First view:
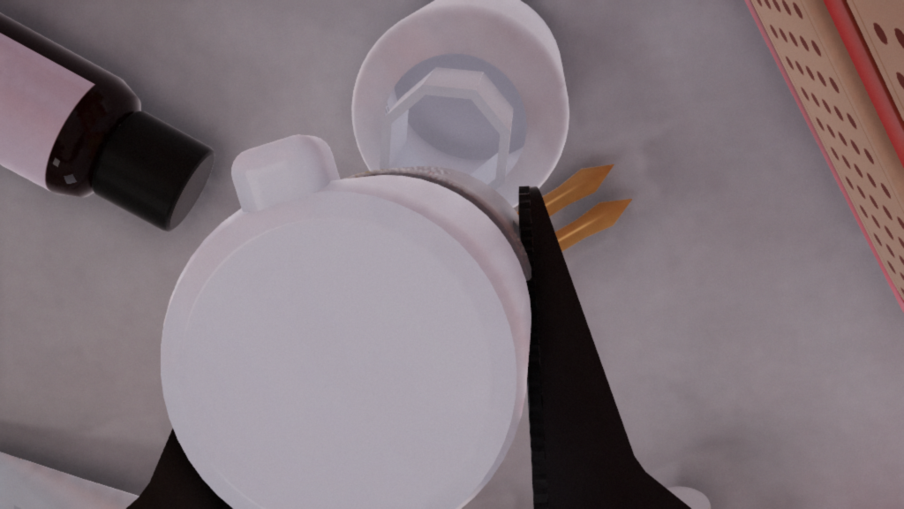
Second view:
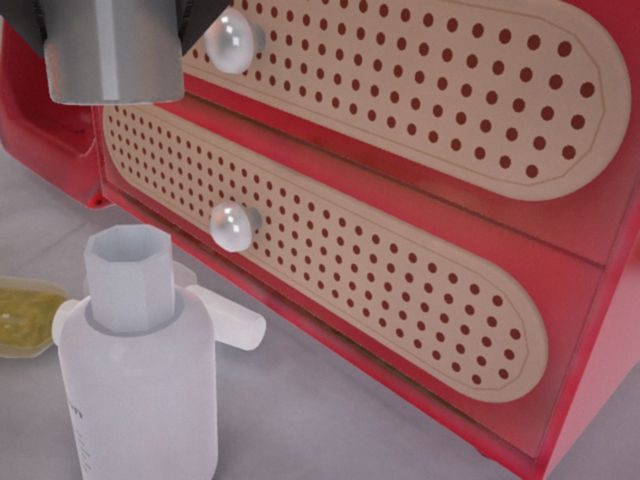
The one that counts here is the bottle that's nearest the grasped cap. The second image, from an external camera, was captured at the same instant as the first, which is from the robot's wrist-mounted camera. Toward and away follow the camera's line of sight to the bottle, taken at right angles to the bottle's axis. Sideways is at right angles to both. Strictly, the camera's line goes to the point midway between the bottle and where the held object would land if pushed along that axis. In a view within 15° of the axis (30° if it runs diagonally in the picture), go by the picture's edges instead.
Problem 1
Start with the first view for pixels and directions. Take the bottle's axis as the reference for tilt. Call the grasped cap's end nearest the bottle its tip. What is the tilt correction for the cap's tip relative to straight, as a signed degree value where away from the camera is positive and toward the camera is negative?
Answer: -12°
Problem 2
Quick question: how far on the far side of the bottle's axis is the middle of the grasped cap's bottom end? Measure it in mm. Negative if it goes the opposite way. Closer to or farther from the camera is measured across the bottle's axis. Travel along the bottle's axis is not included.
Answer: 5
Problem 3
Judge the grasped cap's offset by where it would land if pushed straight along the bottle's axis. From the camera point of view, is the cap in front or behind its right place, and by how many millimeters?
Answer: Behind, 5 mm
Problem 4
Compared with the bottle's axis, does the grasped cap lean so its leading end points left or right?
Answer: right
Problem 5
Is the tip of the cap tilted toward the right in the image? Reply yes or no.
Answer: yes
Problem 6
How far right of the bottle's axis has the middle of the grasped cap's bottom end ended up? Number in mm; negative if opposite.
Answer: 4
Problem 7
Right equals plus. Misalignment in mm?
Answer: 4 mm
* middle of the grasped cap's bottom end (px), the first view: (427, 278)
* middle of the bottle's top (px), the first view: (444, 151)
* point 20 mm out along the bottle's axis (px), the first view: (428, 186)
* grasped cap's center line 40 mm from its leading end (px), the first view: (350, 357)
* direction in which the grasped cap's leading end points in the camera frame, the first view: [0.10, -0.11, 0.99]
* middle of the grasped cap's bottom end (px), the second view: (120, 100)
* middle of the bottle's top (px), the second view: (128, 243)
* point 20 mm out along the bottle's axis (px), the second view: (120, 165)
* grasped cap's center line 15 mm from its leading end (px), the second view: (111, 19)
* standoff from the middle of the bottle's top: 36 mm
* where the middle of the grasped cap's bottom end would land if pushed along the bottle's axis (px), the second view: (136, 257)
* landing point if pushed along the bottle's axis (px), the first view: (455, 191)
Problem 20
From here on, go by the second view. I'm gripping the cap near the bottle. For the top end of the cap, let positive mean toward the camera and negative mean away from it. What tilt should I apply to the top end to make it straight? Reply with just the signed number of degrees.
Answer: 13
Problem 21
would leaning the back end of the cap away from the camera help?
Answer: no
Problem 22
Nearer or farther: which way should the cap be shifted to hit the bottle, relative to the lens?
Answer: Farther
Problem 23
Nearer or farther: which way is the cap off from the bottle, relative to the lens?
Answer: Nearer
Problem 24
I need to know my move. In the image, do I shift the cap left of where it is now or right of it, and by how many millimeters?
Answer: Left of it, 1 mm
